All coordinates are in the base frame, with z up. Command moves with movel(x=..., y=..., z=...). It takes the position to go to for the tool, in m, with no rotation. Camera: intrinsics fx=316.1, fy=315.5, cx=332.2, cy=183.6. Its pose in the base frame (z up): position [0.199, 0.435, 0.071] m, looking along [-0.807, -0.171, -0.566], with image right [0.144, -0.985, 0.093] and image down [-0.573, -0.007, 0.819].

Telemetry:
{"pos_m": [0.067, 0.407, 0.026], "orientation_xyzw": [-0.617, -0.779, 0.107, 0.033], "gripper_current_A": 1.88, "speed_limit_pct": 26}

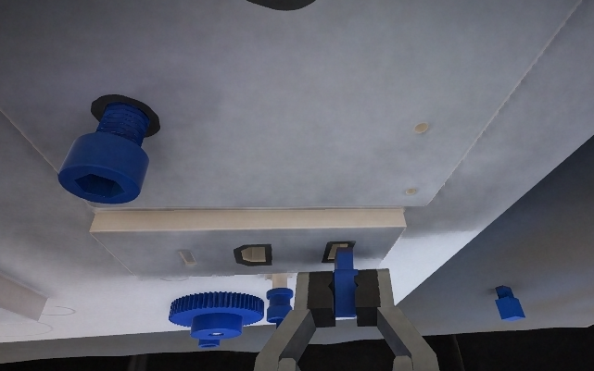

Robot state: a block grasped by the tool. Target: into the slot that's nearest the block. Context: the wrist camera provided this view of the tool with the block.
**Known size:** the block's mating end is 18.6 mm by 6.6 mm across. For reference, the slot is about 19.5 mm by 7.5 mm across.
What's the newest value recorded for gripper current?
1.88 A
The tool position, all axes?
[0.067, 0.407, 0.026]
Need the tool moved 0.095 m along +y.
movel(x=0.067, y=0.502, z=0.026)
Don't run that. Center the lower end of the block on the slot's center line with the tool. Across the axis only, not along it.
movel(x=0.064, y=0.409, z=0.026)
